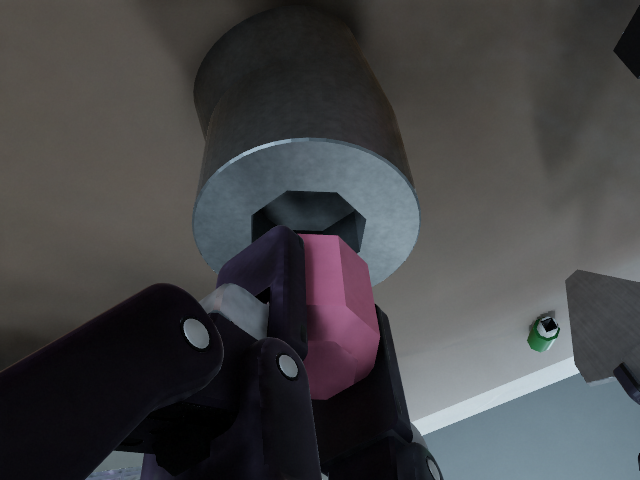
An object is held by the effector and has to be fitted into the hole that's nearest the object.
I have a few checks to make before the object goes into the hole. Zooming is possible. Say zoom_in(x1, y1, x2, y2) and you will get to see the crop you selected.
zoom_in(140, 140, 460, 460)
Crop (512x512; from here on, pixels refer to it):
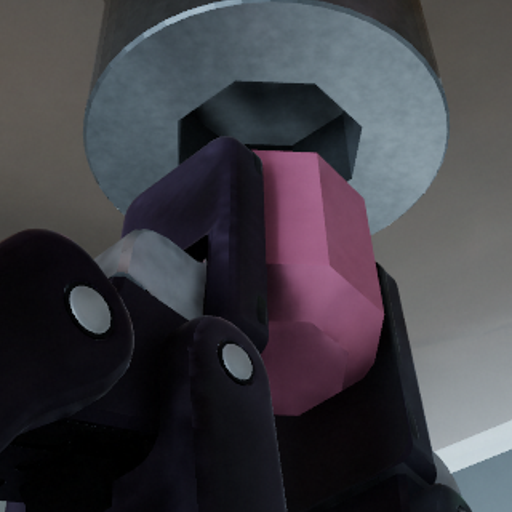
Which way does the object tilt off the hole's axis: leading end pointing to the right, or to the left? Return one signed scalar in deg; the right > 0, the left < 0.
0
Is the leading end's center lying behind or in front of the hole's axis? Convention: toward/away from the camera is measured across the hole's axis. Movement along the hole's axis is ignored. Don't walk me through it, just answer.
in front
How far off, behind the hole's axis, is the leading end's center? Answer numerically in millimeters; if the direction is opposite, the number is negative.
-3
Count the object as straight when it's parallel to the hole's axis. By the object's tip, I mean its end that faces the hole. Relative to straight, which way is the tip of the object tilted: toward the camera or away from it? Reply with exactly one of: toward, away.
away
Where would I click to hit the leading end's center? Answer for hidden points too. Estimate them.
(271, 222)
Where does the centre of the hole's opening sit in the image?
(268, 151)
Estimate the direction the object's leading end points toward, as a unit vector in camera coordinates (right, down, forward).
[-0.04, -0.58, 0.81]
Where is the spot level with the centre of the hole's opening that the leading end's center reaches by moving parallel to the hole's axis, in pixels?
(267, 138)
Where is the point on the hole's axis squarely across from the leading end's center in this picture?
(272, 235)
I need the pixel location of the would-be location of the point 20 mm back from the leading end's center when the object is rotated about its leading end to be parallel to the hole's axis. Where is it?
(276, 329)
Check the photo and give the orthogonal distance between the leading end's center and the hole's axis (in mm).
3
